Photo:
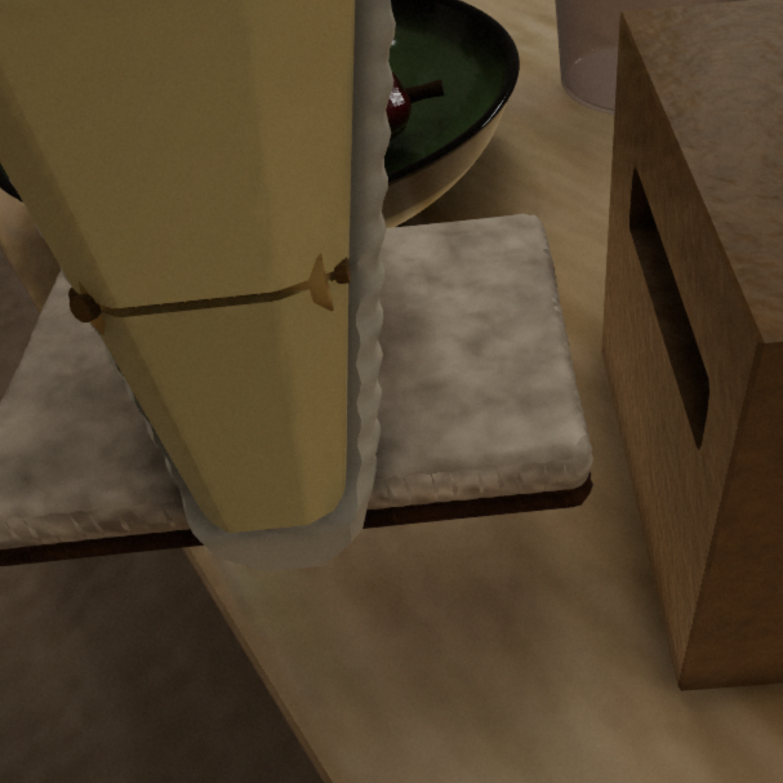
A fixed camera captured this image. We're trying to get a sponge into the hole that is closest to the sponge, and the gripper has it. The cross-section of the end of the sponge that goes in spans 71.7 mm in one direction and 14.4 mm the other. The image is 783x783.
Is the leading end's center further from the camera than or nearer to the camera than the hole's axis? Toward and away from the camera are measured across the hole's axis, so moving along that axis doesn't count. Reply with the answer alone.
nearer

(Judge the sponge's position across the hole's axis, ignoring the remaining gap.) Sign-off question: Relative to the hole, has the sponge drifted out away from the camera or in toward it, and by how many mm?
In toward the camera, 10.2 mm

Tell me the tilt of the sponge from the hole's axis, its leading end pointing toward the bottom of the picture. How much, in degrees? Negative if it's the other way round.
-1.5

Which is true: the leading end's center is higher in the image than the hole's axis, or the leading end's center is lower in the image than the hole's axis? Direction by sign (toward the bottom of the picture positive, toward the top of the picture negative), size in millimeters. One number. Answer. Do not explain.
+7.9

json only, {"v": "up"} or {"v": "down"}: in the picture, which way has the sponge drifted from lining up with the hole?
{"v": "down"}
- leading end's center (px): [568, 340]
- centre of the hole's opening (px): [662, 291]
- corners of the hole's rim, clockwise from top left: [633, 160], [712, 387], [699, 456], [628, 226]
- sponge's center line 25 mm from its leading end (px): [438, 354]
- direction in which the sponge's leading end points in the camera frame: [0.99, -0.11, -0.02]
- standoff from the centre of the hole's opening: 20.5 mm
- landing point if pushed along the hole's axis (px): [676, 331]
